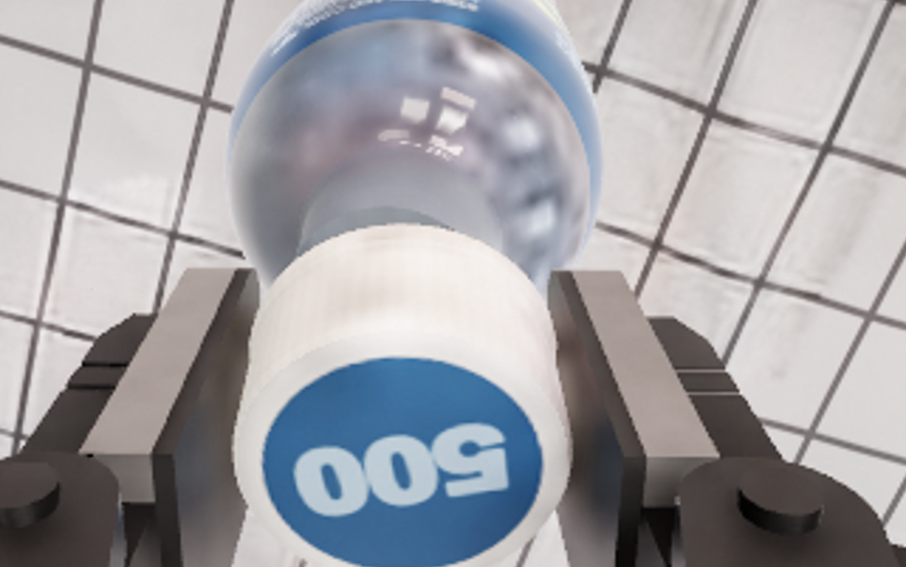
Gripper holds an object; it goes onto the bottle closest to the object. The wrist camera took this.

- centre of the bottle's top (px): (387, 303)
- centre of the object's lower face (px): (402, 356)
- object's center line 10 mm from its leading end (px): (402, 419)
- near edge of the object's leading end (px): (427, 224)
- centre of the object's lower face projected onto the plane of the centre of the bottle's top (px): (413, 282)

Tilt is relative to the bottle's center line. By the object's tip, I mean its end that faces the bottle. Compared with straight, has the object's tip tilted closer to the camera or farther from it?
Closer to the camera.

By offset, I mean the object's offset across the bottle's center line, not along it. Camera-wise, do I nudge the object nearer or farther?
farther

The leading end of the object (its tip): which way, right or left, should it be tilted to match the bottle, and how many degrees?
Right, 4.8°

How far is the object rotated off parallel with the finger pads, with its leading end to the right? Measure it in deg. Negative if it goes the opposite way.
-0.4
